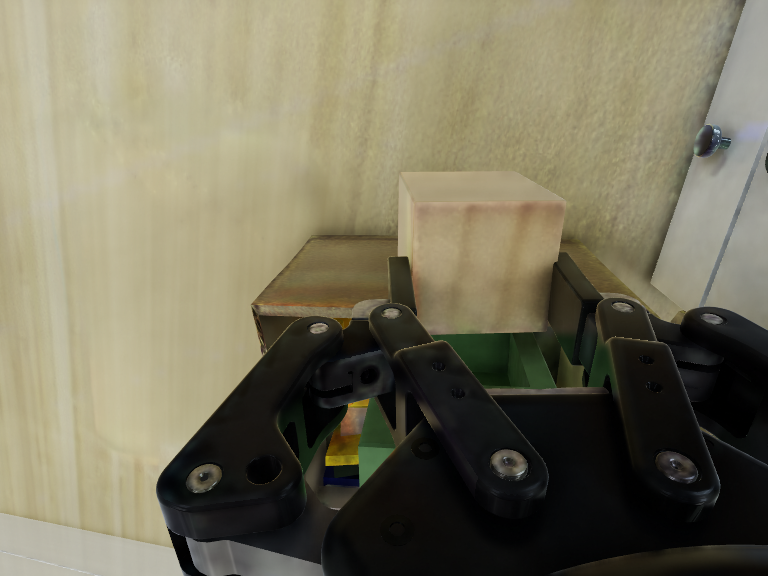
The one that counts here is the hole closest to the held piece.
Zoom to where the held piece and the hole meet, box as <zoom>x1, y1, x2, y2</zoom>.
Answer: <zoom>260, 90, 690, 520</zoom>
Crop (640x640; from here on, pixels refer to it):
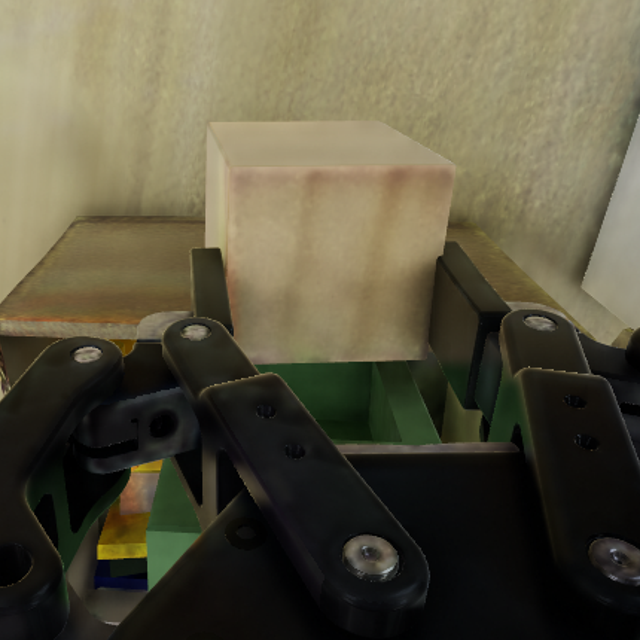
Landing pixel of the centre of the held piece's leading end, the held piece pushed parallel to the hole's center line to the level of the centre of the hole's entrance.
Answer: x=298, y=410
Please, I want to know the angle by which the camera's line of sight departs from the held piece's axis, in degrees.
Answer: 65
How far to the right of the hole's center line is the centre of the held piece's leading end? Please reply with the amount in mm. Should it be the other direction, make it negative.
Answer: 0
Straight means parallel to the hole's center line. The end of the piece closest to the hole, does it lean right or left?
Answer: It leans left.
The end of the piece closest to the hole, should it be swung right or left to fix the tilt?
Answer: It should be swung right.
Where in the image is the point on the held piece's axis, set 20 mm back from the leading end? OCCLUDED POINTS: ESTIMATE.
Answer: x=308, y=244
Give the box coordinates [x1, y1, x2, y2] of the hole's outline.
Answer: [209, 351, 402, 442]
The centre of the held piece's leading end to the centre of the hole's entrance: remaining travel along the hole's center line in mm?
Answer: 28 mm
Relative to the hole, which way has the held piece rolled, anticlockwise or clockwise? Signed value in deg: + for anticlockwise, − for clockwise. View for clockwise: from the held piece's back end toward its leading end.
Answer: 9
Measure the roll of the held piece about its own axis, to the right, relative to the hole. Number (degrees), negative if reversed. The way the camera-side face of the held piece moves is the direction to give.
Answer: 9
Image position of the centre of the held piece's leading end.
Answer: x=302, y=316
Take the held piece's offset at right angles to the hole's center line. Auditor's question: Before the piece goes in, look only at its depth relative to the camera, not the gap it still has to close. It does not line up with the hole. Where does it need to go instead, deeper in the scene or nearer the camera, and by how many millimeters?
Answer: Deeper in the scene, 12 mm
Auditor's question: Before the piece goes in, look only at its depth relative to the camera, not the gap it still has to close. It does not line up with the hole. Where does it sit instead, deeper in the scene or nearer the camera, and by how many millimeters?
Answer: Nearer the camera, 12 mm
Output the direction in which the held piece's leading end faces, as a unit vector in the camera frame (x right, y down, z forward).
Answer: [0.00, 0.92, 0.40]
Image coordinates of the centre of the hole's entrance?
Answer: x=300, y=391
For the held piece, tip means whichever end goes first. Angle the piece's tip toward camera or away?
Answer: toward
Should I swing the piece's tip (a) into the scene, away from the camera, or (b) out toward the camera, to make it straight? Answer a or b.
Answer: b
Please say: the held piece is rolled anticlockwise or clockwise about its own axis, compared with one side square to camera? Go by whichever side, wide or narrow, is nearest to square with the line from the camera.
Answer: anticlockwise
